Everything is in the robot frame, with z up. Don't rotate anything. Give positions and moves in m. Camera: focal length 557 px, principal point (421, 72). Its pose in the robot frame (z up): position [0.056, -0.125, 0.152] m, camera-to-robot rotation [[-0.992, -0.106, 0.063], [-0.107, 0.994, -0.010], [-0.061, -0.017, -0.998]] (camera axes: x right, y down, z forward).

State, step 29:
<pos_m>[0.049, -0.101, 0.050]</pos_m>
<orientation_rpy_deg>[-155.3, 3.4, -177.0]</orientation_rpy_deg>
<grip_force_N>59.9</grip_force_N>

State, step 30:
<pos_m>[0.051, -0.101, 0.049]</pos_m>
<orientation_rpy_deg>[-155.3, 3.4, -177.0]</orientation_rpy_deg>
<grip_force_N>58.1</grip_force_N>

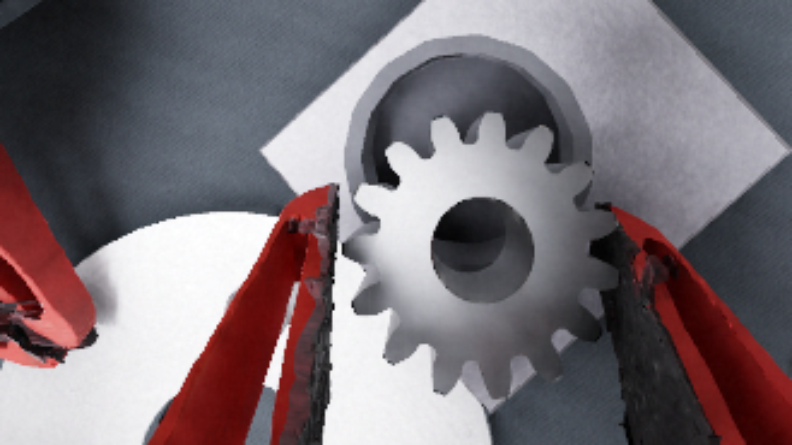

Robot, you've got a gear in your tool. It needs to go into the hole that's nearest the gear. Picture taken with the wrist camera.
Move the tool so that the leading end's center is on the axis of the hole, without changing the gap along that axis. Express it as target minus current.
[0.001, -0.013, 0.000]
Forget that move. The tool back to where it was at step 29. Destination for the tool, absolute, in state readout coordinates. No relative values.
[0.049, -0.101, 0.050]
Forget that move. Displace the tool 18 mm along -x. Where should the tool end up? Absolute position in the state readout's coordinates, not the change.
[0.033, -0.101, 0.049]
